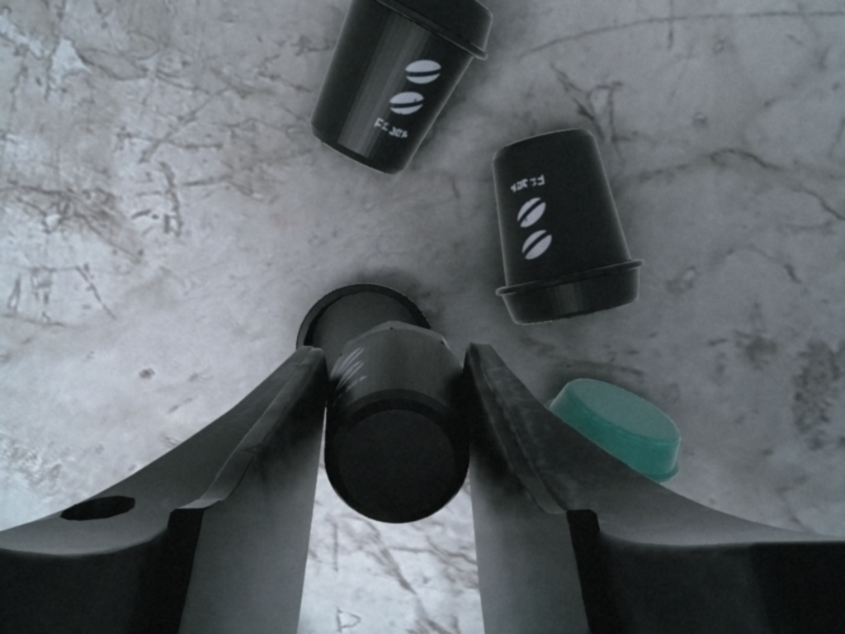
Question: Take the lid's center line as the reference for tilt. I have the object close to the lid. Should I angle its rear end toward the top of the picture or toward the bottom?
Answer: Top
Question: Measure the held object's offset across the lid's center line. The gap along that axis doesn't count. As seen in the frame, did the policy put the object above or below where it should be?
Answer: Below
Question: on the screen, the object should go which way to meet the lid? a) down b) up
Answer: b
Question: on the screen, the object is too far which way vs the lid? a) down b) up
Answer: a
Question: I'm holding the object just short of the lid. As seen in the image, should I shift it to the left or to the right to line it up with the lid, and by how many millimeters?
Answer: To the left, 8.8 mm
